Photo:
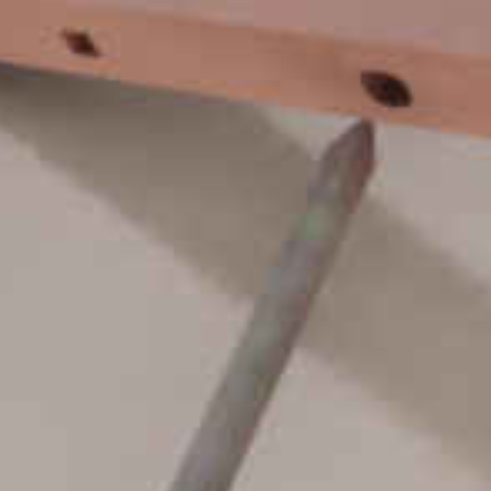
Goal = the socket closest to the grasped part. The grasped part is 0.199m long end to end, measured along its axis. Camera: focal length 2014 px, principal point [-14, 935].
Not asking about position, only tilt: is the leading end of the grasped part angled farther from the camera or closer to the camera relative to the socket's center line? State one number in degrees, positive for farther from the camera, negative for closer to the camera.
15
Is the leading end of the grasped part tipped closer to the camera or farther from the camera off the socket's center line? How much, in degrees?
farther, 15°
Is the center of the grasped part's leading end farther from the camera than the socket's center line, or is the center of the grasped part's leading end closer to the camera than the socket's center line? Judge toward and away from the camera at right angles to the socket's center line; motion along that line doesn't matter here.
farther
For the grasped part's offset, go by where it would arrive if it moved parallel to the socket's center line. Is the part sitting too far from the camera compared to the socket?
Yes
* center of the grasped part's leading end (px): [367, 122]
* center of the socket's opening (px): [386, 89]
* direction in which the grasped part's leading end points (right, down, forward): [0.40, -0.87, 0.30]
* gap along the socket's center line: 3 mm
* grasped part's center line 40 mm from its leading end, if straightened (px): [202, 432]
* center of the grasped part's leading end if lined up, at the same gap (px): [372, 115]
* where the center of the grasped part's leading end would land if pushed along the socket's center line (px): [380, 96]
